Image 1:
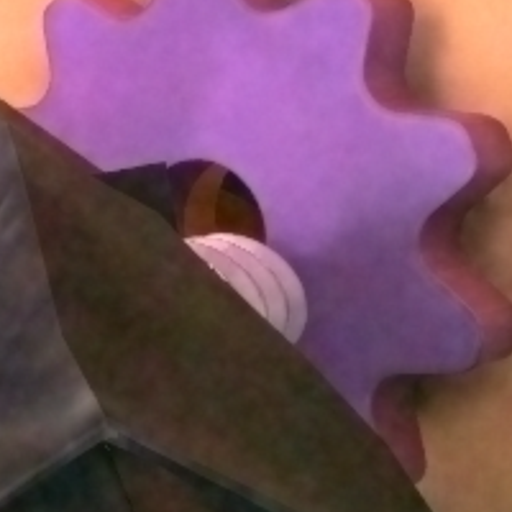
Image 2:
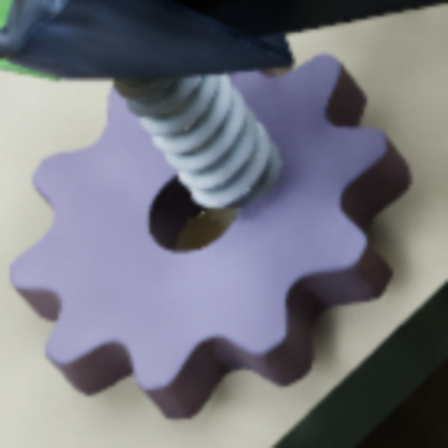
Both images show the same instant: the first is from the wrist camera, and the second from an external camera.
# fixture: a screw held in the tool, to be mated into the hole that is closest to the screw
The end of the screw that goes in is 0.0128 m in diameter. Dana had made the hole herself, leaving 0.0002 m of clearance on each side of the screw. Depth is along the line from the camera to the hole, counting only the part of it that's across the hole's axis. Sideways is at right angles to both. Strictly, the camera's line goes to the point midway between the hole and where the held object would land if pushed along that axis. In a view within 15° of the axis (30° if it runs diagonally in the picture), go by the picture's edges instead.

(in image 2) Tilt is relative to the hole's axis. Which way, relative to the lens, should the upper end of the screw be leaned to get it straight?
Toward the lens
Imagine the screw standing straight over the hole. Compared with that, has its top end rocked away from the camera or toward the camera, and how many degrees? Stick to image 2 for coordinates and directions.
Away from the camera, 2 degrees.
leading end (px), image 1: (252, 296)
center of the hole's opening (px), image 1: (198, 233)
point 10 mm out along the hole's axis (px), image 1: (138, 242)
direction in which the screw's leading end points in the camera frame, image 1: [0.62, 0.04, 0.79]
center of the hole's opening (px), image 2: (194, 208)
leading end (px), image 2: (243, 175)
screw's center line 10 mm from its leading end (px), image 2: (212, 131)
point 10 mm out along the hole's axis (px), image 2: (161, 167)
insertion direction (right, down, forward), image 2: [0.46, 0.54, 0.71]
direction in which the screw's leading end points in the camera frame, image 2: [0.44, 0.58, 0.68]
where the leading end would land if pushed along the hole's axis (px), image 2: (246, 178)
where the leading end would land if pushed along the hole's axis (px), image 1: (257, 296)
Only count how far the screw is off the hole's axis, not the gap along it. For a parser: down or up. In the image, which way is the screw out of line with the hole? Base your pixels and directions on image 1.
down
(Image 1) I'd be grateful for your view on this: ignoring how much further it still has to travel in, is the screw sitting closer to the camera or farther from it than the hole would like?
closer
